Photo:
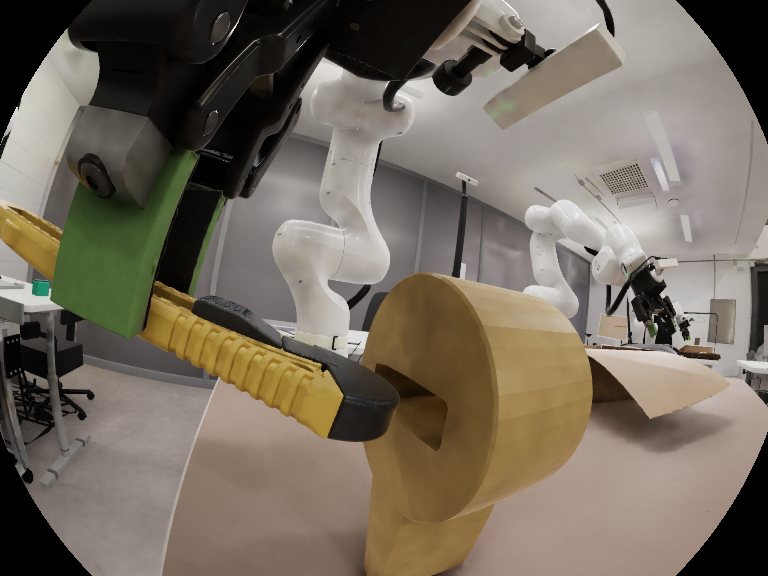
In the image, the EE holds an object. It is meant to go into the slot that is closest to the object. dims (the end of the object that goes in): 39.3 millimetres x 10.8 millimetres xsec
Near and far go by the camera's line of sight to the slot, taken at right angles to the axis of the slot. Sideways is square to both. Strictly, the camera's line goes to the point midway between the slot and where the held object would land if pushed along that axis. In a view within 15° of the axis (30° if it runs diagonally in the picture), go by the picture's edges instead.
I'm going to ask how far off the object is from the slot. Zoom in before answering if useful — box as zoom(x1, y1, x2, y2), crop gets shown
zoom(10, 106, 480, 576)
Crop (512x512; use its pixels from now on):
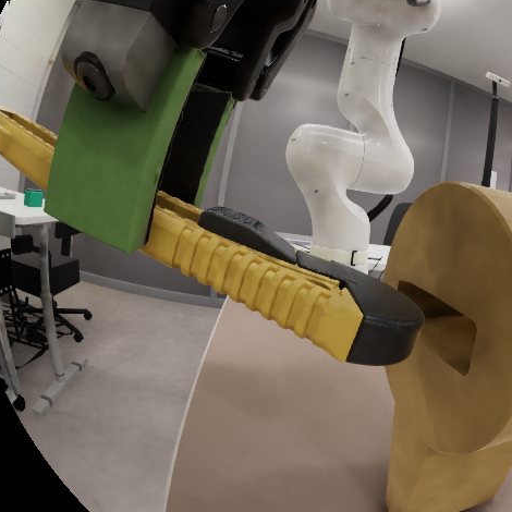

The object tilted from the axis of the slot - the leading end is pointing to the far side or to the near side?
Far side

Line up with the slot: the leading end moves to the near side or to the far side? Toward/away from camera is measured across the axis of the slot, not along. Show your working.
Leading end at (409, 319), slot at (426, 319)
Gap along the axis ≈ 6.6 mm
Pushed straight in, it lands at (433, 319)
Its miss has a component of 7.7 px to the near side
Scale that way ≈ 1.88 px/mm
Offset = 7.7 / 1.88 = 4.1 mm
=> Far side

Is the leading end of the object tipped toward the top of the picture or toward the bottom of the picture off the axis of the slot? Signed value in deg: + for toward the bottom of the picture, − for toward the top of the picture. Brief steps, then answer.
Leading end at (409, 319)
50 mm back along its center line: (199, 248)
If it were straight, that would be at (191, 302)
The difference has a component of 53.3 px toward the top of the picture
At about 4.79 px/mm, that's 53.3 / 4.79 = 11.1 mm
Its tail end leans asin(11.1 / 50) = 13° that way, so its leading end points toward the bottom of the picture
=> +13

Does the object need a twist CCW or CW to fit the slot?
It needs a 4° twist CCW.

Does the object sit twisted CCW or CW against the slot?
It sits twisted 4° CW.

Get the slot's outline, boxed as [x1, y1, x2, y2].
[393, 276, 479, 380]

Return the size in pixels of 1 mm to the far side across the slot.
1.8
